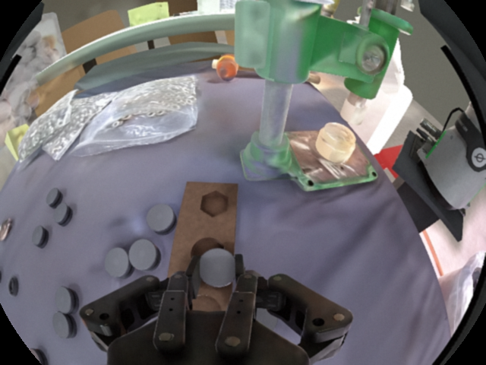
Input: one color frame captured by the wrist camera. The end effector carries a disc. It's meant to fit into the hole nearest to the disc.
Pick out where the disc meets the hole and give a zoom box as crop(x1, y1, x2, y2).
crop(170, 230, 280, 340)
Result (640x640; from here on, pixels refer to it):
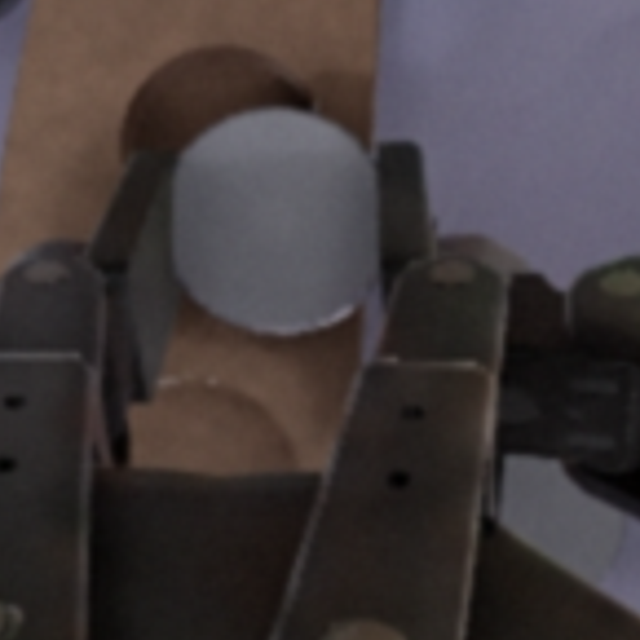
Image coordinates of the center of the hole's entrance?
[221, 141]
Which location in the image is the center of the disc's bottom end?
[285, 229]
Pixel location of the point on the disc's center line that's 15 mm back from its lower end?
[275, 218]
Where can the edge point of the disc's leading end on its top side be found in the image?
[289, 128]
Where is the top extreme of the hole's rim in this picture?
[228, 45]
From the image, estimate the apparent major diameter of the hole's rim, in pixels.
205 px
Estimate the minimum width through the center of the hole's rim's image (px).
195 px
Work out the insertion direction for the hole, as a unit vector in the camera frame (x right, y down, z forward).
[-0.03, 0.60, 0.80]
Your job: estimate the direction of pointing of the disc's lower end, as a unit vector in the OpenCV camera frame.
[-0.02, 0.54, 0.84]
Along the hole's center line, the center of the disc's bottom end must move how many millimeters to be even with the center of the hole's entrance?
Hard to tell from this far: roughly 0 to 16 mm. A closer look would settle it.
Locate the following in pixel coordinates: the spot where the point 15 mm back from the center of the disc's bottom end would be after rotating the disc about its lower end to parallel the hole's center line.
[276, 211]
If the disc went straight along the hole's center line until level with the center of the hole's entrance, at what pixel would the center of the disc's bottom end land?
[288, 234]
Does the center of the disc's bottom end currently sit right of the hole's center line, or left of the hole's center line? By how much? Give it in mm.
Right, 12 mm
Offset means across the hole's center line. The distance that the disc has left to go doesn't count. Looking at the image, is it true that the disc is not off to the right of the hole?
No
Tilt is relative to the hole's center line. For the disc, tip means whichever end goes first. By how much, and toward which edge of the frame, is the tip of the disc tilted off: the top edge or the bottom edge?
4° toward the top edge
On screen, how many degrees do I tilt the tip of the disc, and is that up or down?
4°, down
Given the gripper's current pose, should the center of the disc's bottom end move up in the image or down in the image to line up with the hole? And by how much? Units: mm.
Up, 16 mm
